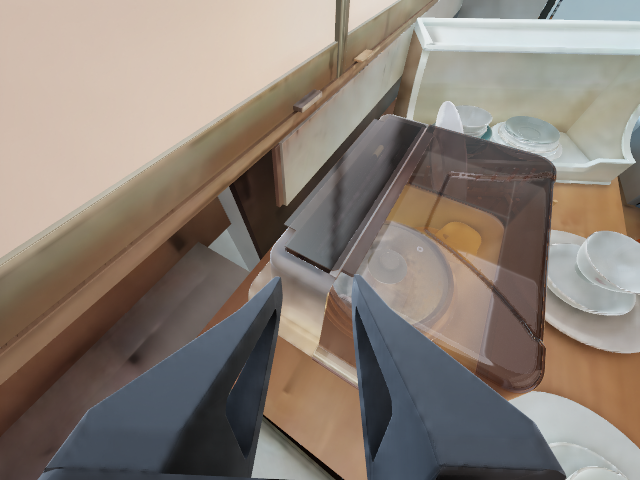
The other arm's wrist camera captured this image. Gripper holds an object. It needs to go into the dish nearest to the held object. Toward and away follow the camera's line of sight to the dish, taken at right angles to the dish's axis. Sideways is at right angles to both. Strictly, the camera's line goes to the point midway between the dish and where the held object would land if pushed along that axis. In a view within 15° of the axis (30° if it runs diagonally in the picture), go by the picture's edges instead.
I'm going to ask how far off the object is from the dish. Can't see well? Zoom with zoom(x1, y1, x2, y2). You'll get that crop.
zoom(470, 200, 640, 370)
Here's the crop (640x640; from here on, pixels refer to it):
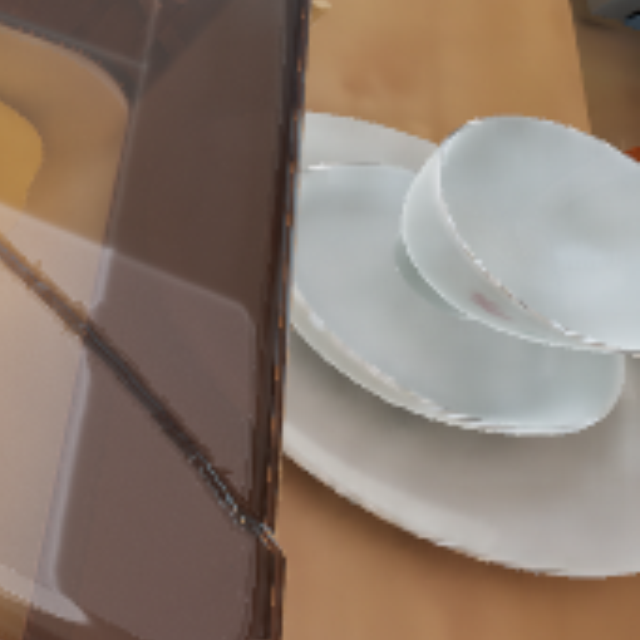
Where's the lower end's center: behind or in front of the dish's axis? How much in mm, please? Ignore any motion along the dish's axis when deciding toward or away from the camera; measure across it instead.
Can't tell exactly from this view: probably between 2 mm in front and 9 mm behind. A closer look or another angle would help.
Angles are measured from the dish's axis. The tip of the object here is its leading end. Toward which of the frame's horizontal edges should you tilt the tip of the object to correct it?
Toward the bottom edge
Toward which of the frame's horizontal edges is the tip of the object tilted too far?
Toward the top edge
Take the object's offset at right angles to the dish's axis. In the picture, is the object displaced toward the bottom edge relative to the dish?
No
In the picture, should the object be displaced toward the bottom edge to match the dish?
Yes
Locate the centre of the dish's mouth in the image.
x=439, y=284
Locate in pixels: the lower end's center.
x=447, y=270
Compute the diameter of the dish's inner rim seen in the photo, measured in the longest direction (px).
380 px
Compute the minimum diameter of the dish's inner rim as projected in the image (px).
198 px
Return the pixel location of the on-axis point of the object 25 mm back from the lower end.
x=499, y=253
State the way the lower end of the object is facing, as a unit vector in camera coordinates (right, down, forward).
[0.00, 0.46, 0.89]
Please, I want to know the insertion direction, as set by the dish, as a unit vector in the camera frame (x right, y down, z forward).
[0.01, 0.57, 0.82]
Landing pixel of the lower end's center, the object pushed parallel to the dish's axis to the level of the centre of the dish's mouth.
x=438, y=275
